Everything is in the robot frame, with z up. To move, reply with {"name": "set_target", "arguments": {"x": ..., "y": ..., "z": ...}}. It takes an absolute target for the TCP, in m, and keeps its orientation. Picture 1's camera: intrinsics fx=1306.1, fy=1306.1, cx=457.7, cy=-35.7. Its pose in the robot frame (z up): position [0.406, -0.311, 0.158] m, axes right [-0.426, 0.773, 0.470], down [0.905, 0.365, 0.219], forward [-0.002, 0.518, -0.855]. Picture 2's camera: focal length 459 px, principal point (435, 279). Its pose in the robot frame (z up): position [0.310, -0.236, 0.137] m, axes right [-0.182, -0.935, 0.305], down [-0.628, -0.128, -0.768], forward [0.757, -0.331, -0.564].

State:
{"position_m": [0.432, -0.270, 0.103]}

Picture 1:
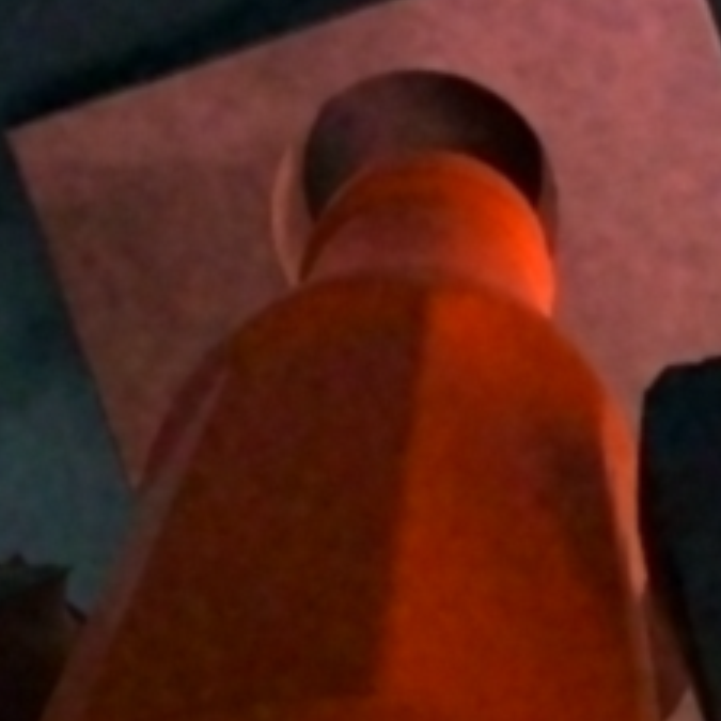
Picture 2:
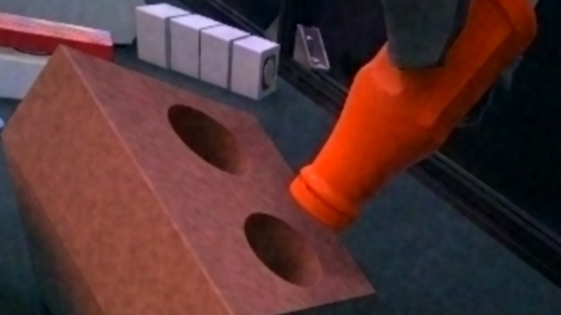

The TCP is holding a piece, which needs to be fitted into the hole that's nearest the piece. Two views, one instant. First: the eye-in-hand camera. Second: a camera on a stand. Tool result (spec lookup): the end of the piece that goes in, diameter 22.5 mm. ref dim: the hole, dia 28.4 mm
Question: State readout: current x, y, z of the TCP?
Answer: [0.432, -0.270, 0.103]
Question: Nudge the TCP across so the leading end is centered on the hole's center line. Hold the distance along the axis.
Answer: {"name": "set_target", "arguments": {"x": 0.432, "y": -0.272, "z": 0.102}}
